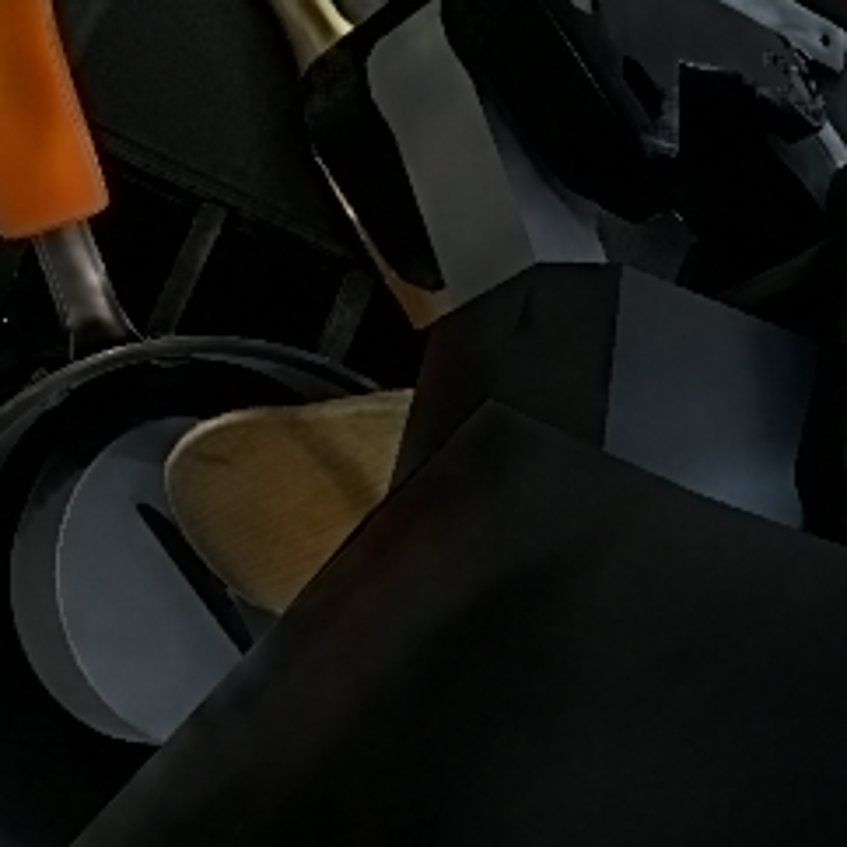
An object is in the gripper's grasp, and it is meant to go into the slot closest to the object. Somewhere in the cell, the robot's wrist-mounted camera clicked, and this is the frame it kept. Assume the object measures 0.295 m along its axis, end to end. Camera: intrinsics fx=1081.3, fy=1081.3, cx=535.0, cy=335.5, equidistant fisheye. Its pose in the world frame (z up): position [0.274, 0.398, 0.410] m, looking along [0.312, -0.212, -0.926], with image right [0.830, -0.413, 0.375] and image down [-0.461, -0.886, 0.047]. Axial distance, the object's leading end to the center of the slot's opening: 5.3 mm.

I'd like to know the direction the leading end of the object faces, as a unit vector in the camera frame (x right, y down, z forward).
[-0.75, 0.36, 0.55]

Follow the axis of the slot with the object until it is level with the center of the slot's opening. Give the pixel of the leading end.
(194, 554)

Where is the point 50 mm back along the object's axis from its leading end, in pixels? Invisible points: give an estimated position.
(315, 506)

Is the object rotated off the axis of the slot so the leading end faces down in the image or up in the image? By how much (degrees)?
Down, 8.0°

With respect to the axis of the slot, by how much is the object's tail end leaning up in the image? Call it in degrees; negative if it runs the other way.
+8.0

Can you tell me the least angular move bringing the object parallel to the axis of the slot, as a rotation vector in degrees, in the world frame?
[6, -3, -4]

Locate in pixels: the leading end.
(204, 552)

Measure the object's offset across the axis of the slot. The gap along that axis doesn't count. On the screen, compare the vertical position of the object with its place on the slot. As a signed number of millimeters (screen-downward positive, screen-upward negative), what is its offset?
-7.8 mm

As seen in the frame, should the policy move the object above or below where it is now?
Below

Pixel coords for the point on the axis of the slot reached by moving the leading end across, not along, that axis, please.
(215, 580)

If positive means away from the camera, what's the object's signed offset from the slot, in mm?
-2.1 mm

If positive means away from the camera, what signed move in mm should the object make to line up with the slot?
+2.1 mm

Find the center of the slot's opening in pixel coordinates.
(204, 581)

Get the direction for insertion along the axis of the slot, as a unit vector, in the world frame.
[-0.58, 0.00, -0.81]

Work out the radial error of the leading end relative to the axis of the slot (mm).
8.1 mm
